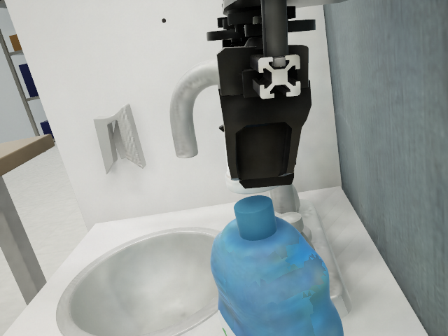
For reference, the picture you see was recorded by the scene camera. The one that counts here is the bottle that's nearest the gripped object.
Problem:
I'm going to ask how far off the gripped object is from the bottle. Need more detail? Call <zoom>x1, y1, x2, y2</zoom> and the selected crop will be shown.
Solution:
<zoom>200, 130, 300, 230</zoom>
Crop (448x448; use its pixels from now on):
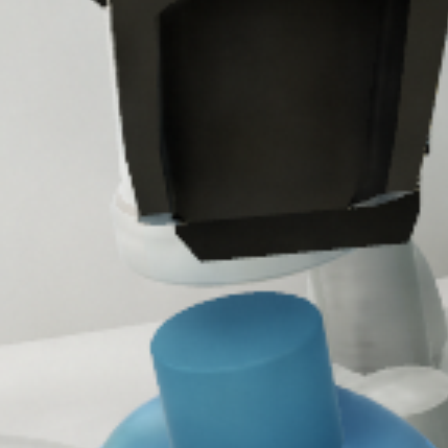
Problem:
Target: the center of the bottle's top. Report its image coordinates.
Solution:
[234, 326]
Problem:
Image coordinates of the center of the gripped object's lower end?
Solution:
[252, 234]
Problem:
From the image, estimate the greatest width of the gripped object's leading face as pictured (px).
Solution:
269 px
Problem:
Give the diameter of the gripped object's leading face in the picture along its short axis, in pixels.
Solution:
96 px
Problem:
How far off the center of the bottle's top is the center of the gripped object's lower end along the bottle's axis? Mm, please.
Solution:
3.9 mm
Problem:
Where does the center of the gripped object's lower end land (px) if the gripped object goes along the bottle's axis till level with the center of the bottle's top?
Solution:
[259, 272]
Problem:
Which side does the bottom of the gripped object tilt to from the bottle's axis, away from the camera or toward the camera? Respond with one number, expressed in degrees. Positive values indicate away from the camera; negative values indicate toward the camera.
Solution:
-1
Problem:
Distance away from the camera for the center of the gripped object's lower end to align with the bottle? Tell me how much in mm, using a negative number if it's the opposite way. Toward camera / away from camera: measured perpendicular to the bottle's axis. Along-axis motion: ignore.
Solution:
-10.8
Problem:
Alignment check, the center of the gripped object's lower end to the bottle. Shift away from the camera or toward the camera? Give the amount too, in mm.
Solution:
Toward, 10.8 mm
